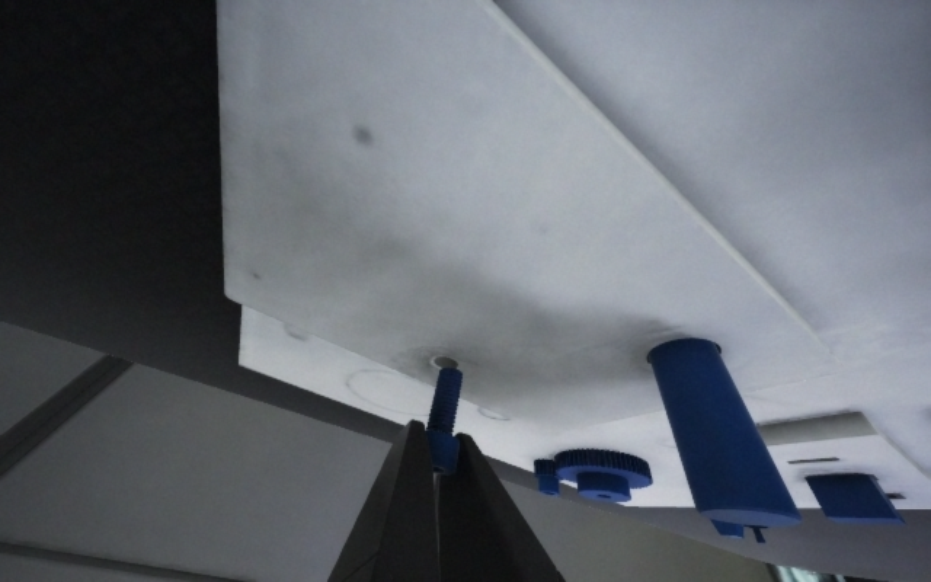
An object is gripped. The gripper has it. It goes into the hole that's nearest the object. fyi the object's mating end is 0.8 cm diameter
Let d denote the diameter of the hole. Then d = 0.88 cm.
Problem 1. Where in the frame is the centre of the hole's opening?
[445, 363]
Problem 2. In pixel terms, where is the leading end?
[451, 373]
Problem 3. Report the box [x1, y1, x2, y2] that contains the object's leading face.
[439, 367, 463, 379]
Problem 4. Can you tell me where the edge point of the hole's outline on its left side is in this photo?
[434, 360]
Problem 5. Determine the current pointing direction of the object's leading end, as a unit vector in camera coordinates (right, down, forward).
[0.15, -0.73, 0.67]
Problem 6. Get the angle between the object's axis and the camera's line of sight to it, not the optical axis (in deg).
64.4
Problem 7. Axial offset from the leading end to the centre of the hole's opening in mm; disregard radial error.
7.1 mm
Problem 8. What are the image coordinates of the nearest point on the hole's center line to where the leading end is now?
[441, 381]
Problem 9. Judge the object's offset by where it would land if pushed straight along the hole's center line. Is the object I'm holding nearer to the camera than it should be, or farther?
It's nearer than it should be.
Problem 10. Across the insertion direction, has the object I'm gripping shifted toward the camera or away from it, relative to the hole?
It has shifted toward the camera.
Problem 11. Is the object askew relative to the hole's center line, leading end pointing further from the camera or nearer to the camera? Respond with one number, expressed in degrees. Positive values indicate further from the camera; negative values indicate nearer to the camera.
-0.1
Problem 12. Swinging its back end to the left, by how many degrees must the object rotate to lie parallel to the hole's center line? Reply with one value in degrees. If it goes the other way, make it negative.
0.3
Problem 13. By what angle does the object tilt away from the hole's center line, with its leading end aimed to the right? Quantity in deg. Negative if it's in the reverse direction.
-0.3
